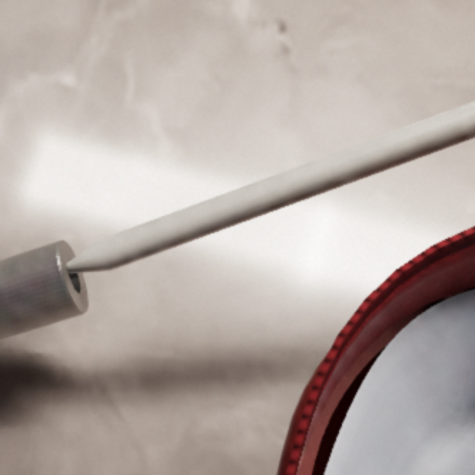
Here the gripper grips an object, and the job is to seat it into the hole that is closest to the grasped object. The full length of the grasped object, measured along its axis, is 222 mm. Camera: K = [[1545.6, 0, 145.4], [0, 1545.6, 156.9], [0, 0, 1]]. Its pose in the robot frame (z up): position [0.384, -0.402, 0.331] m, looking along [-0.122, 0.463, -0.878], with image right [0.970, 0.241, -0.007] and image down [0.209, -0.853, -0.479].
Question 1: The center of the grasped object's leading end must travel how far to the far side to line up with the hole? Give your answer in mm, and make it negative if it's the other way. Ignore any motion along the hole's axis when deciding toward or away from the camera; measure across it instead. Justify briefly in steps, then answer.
Leading end at (67, 269), hole at (73, 276)
Gap along the axis ≈ 0.1 mm
Pushed straight in, it lands at (66, 269)
Its miss has a component of 4.9 px to the near side
Scale that way ≈ 1.29 px/mm
Offset = 4.9 / 1.29 = 3.8 mm
=> 3.8
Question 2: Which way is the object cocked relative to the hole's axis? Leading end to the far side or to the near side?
Near side
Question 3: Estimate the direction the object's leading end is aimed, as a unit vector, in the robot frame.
[-0.84, -0.46, -0.28]
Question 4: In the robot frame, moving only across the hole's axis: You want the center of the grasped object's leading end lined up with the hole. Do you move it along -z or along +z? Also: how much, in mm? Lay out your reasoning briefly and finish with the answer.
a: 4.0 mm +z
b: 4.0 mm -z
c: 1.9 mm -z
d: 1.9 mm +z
Move toward the bottom of the picture ≈ 1.8 mm, along [0.50, -0.76, -0.41]
Move to the far side ≈ 3.8 mm, along [0.07, 0.50, -0.86]
z: 1.8 × -0.41 + 3.8 × -0.86 = -4.0 mm
=> b
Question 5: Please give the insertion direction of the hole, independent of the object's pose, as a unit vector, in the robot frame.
[-0.86, -0.40, -0.30]
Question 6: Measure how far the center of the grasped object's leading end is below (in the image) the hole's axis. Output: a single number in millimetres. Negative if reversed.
-1.8
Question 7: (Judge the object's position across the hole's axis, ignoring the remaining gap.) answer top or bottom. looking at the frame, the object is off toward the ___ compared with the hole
top
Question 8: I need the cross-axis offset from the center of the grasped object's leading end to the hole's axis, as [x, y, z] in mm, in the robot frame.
[1.2, 0.5, -4.0]
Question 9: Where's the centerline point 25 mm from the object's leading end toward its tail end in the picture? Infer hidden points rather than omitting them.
(187, 225)
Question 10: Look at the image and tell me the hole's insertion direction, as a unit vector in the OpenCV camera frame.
[-0.93, 0.31, 0.18]
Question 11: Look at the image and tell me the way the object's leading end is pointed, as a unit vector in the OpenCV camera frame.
[-0.93, 0.35, 0.13]
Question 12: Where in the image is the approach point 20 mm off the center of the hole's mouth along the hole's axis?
(169, 246)
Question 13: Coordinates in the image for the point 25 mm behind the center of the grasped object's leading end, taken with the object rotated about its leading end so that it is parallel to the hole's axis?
(187, 230)
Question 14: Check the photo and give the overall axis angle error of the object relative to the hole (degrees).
4°
